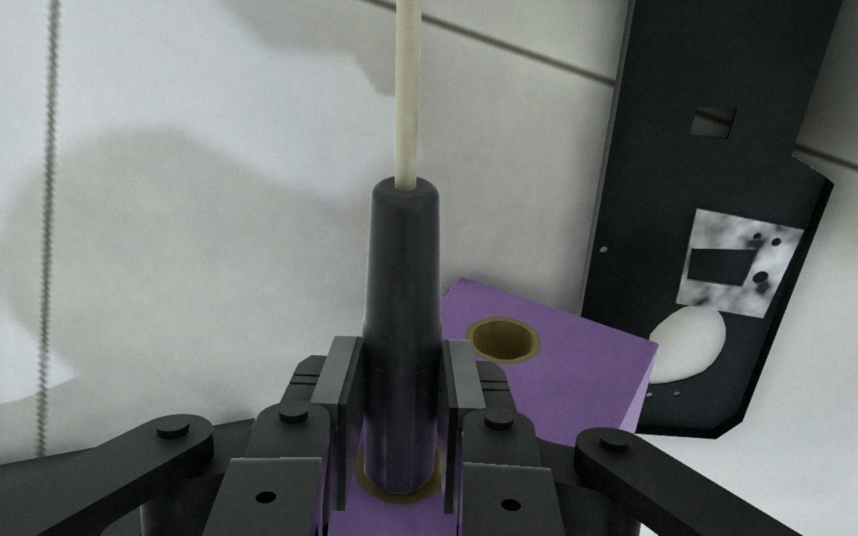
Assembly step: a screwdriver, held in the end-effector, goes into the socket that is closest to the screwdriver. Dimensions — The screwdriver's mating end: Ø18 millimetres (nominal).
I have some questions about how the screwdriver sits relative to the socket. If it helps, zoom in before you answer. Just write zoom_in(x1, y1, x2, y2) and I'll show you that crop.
zoom_in(250, 216, 570, 536)
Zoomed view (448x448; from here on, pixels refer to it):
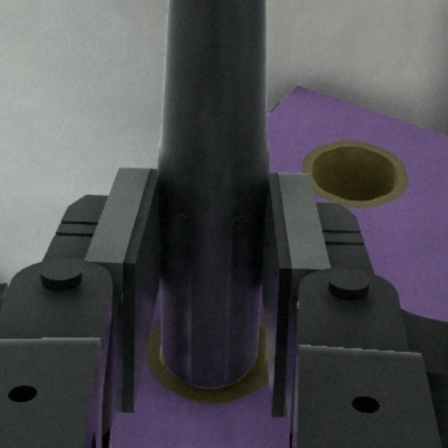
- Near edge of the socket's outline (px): (213, 392)
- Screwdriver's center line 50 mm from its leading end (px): (214, 142)
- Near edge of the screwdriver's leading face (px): (209, 394)
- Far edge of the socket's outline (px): (214, 306)
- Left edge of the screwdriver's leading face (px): (165, 357)
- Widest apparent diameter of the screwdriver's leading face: 87 px
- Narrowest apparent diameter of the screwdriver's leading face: 69 px
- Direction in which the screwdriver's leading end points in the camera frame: [-0.04, 0.84, 0.54]
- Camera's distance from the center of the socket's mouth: 18.5 cm
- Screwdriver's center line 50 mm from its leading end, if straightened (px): (212, 141)
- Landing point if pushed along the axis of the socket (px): (209, 360)

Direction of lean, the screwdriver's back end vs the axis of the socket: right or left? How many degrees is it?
0°

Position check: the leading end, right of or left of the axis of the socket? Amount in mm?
Left, 0.7 mm

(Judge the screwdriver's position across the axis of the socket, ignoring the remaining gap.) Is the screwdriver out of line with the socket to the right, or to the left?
left

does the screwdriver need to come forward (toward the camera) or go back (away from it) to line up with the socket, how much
back, 3.2 mm

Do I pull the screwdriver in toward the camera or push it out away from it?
Push it out away from the camera, 3.2 mm.
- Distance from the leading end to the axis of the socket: 3.3 mm
